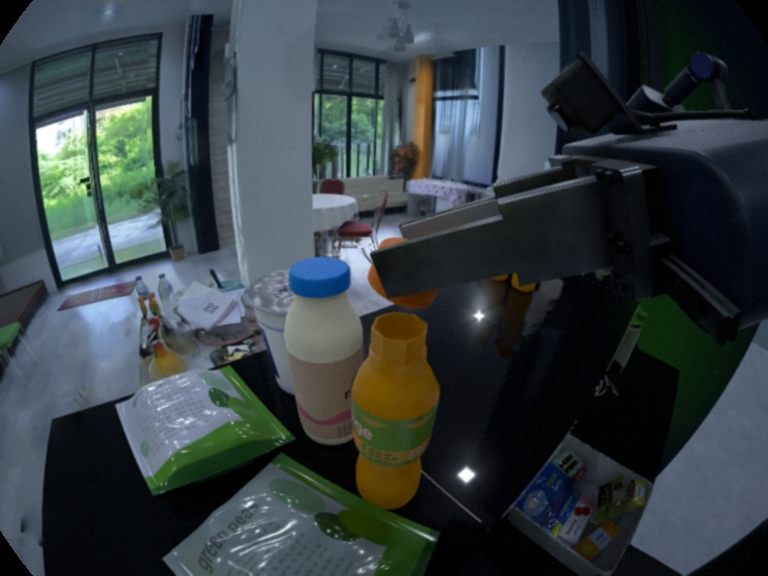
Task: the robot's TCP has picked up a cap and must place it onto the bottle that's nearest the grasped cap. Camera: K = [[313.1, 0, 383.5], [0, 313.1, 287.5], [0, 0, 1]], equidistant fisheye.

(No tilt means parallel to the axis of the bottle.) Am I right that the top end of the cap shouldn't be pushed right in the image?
Yes
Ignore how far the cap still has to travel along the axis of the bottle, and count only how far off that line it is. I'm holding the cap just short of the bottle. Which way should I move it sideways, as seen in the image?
Right.
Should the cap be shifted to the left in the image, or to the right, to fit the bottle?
It should be shifted to the right.
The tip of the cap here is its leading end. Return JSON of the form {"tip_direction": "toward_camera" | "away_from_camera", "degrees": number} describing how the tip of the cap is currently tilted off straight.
{"tip_direction": "away_from_camera", "degrees": 5}
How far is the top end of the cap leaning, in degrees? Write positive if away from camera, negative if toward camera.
-5°
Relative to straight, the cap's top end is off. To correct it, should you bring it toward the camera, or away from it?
away
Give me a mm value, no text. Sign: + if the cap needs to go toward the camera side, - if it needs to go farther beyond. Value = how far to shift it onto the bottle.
6.9
